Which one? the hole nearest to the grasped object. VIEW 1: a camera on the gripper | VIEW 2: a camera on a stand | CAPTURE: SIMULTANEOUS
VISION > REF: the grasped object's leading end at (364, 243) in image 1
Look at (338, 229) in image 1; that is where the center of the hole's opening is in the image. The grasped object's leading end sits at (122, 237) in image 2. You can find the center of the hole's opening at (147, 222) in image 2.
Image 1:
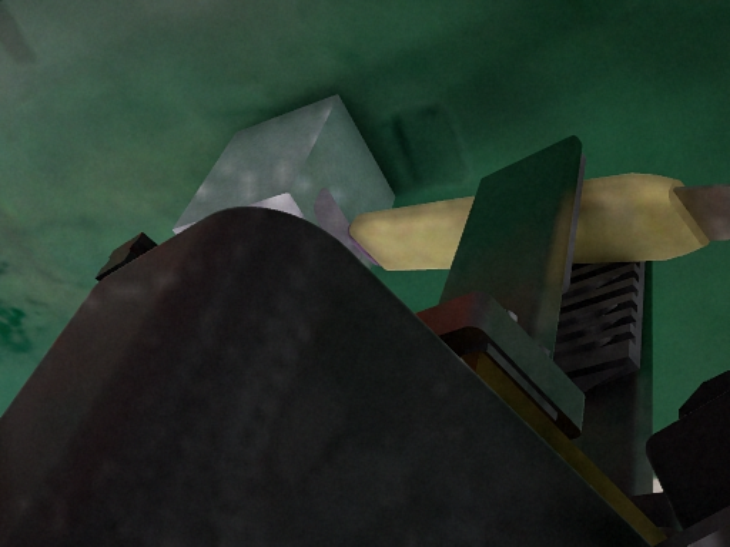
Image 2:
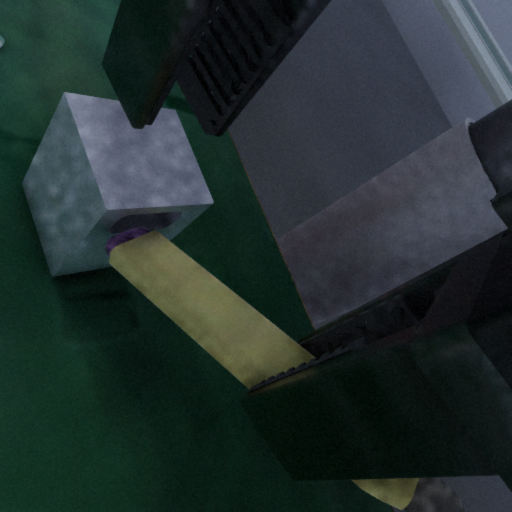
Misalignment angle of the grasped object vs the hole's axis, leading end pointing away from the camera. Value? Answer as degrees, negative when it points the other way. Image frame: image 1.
30
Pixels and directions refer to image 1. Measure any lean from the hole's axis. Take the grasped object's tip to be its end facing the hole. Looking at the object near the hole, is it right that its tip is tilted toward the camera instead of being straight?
No
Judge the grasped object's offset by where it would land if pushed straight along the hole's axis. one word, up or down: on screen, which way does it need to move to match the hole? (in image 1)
up
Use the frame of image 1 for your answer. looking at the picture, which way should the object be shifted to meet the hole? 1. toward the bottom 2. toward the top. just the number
2
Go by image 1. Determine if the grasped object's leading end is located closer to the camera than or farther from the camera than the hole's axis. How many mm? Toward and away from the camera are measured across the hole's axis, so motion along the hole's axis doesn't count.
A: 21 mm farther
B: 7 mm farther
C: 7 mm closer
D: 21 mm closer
B
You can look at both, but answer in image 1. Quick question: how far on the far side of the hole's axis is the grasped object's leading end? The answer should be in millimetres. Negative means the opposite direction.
7
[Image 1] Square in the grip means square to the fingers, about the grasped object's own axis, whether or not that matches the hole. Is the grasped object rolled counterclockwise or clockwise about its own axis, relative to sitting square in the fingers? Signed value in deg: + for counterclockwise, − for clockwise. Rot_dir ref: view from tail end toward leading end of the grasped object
0
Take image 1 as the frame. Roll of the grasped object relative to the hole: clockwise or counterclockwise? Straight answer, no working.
counterclockwise
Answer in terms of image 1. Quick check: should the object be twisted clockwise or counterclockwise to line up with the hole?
clockwise
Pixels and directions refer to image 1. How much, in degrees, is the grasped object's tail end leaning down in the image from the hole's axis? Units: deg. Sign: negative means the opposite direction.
5
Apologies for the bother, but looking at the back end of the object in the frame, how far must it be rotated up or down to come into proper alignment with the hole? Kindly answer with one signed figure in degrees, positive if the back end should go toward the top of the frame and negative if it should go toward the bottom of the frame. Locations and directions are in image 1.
+5°
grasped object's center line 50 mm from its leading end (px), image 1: (478, 232)
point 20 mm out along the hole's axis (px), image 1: (400, 212)
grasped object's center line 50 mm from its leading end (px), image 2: (235, 332)
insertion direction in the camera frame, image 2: [-0.39, -0.91, 0.18]
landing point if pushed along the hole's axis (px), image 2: (119, 228)
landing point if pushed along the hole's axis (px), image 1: (355, 245)
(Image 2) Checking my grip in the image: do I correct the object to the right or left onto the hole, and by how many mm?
Right, 9 mm
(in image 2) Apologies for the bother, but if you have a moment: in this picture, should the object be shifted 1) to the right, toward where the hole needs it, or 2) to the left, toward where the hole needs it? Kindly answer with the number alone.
1
